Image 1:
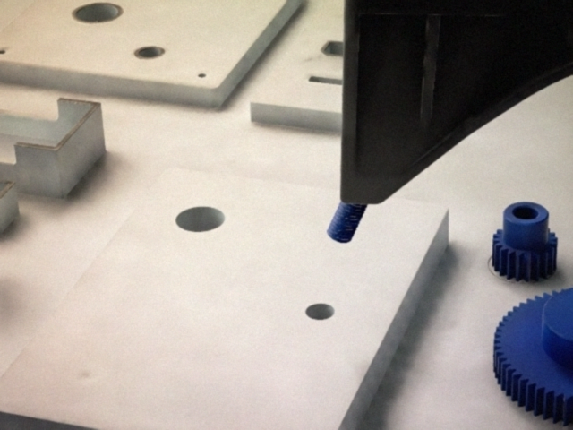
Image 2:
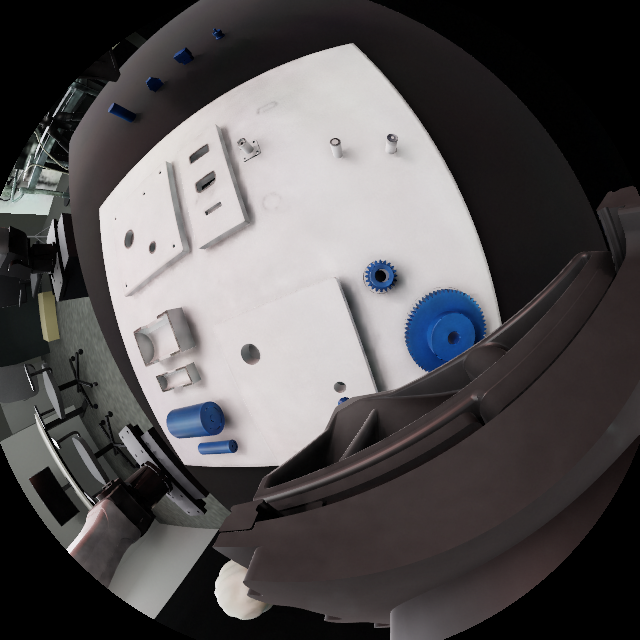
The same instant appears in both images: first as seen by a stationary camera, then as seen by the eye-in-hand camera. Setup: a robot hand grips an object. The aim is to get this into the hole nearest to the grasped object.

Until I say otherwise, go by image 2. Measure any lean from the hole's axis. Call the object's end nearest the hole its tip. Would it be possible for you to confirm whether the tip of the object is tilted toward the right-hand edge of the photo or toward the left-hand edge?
It is tilted toward the left-hand edge.

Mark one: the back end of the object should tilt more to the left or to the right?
left

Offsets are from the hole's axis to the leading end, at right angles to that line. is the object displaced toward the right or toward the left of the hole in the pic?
toward the right

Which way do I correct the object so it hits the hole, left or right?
left

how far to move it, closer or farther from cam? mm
farther, 4.5 mm

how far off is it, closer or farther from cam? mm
closer, 4.5 mm

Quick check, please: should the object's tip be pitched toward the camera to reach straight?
Yes

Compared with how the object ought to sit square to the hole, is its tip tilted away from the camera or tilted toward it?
Away from the camera

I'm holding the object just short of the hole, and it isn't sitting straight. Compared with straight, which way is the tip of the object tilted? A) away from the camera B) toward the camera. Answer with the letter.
A
